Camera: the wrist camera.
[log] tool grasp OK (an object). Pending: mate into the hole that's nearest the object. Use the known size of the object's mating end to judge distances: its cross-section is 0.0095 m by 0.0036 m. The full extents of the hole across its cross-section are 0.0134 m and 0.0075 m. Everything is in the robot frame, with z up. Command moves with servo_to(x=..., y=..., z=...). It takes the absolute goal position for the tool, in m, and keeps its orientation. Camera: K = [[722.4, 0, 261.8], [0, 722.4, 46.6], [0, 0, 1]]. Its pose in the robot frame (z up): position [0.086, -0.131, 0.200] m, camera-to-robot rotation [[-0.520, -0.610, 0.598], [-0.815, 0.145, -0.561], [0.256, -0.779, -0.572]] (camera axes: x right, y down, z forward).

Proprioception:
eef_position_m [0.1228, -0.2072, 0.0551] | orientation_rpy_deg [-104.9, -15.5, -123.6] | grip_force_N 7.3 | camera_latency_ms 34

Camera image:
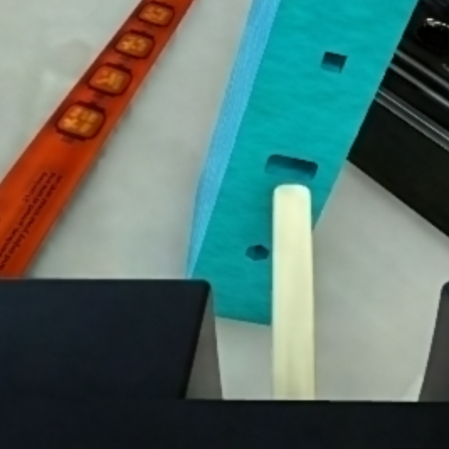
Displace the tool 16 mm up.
servo_to(x=0.1228, y=-0.2072, z=0.0711)
